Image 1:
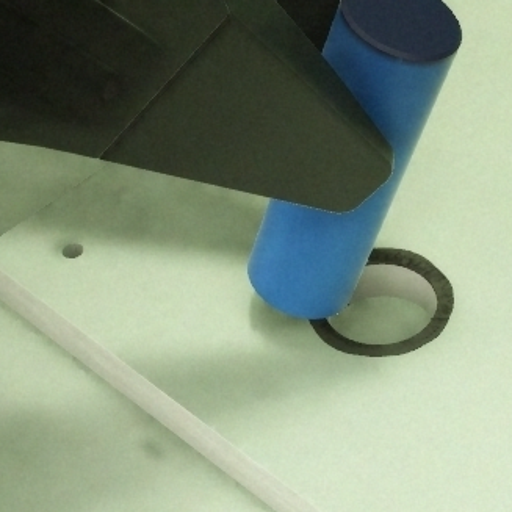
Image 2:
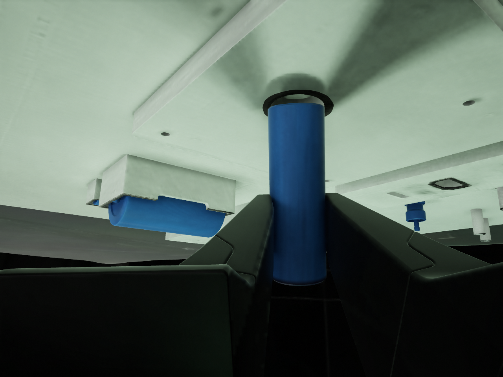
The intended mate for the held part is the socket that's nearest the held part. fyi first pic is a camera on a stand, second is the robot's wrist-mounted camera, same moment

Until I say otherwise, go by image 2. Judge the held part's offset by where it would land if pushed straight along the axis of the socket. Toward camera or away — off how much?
11.6 mm toward the camera.
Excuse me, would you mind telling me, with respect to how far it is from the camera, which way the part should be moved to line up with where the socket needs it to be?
Farther from the camera
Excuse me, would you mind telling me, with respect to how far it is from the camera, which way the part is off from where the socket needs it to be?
Too near the camera
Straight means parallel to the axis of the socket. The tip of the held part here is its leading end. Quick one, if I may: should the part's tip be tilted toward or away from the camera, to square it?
Away
